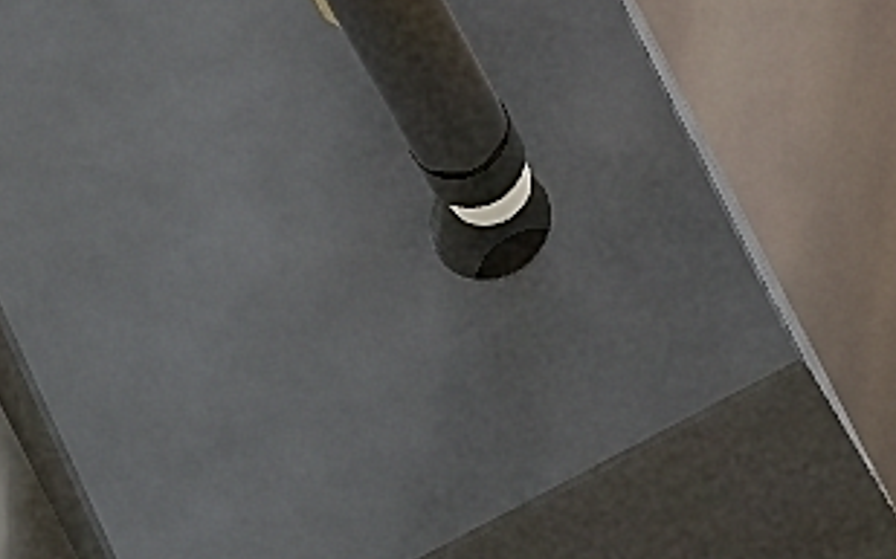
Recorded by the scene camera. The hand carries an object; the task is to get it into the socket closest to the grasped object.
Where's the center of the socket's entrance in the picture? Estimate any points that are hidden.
(490, 221)
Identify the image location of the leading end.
(491, 190)
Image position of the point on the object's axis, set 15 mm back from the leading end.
(442, 102)
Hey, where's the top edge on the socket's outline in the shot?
(492, 163)
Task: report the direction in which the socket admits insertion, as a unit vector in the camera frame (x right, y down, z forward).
[0.15, 0.38, 0.91]
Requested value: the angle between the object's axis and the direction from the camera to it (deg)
28
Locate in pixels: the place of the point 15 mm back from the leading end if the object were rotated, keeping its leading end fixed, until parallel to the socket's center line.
(438, 110)
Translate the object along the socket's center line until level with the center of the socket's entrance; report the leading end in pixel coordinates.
(498, 201)
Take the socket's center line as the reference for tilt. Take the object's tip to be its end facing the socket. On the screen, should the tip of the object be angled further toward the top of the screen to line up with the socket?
Yes
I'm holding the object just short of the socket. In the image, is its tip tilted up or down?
Down
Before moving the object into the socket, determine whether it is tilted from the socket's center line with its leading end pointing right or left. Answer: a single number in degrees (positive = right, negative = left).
-1
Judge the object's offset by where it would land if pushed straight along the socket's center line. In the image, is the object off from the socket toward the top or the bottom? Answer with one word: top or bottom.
top
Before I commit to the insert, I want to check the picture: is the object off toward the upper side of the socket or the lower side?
It's off toward the upper side in the picture.
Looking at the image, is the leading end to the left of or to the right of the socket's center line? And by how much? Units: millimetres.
0.6 mm right
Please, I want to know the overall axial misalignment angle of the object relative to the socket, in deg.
3
